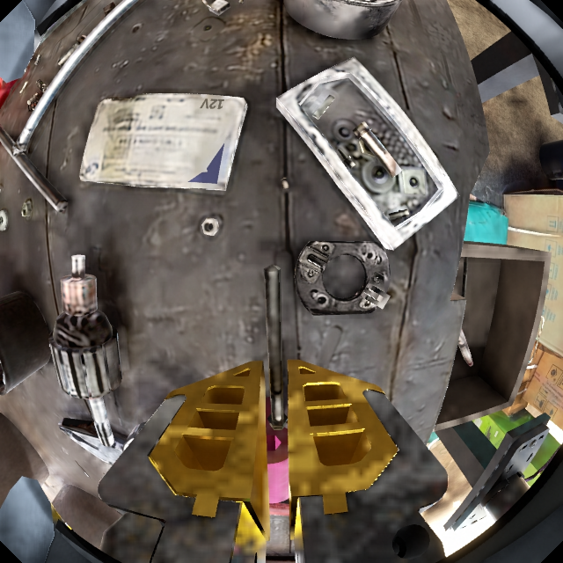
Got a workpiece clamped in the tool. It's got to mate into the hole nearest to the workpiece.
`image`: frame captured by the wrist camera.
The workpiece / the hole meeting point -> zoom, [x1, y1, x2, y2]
[200, 360, 340, 500]
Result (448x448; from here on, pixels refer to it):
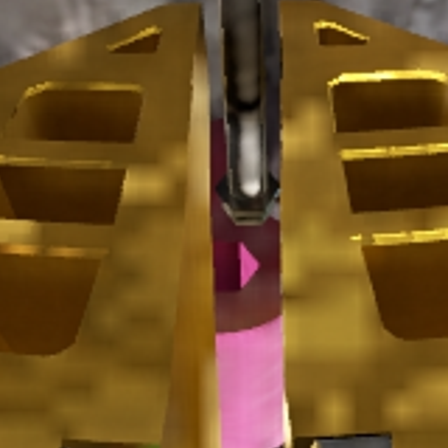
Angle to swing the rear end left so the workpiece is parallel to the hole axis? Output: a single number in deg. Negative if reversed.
-1
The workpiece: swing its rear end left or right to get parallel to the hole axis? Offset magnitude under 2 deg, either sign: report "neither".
neither
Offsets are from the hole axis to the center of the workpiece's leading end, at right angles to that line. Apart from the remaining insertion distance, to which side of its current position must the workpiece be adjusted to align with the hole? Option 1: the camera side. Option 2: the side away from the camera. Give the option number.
1
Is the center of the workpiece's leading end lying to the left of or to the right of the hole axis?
right
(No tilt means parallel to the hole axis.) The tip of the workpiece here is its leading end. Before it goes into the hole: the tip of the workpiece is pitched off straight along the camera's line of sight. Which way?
Away from the lens
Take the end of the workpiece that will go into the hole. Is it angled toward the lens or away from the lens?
Away from the lens
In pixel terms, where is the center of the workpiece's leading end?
(249, 207)
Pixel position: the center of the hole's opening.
(219, 265)
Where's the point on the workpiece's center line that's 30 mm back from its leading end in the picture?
(241, 47)
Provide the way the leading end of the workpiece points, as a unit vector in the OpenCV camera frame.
[0.02, 0.93, 0.37]
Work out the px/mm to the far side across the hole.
5.0
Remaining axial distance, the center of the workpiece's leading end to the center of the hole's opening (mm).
10 mm
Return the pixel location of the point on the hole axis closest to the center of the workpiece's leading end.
(215, 215)
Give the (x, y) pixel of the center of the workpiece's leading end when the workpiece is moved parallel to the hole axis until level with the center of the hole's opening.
(250, 257)
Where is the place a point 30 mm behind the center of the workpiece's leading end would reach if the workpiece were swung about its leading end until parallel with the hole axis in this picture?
(243, 21)
